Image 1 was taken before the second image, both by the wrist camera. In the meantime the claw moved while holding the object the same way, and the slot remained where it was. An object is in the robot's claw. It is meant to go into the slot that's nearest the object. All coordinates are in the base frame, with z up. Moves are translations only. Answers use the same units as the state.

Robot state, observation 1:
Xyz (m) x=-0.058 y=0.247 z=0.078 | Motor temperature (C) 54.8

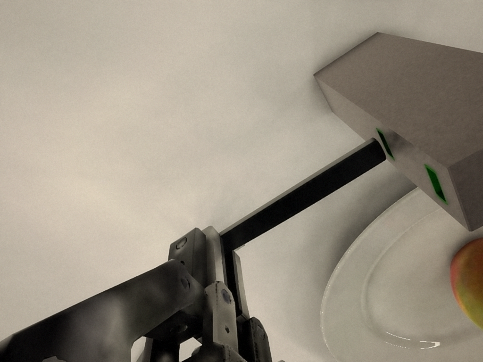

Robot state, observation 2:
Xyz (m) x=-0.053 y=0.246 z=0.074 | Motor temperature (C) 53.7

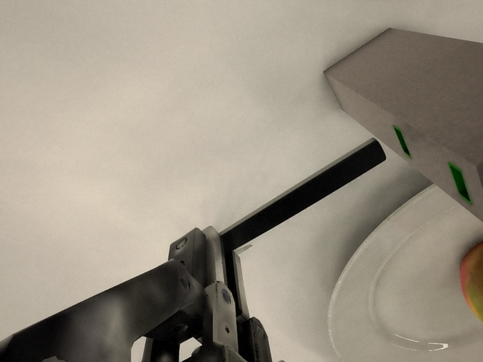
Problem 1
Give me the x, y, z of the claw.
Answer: x=-0.053 y=0.246 z=0.074
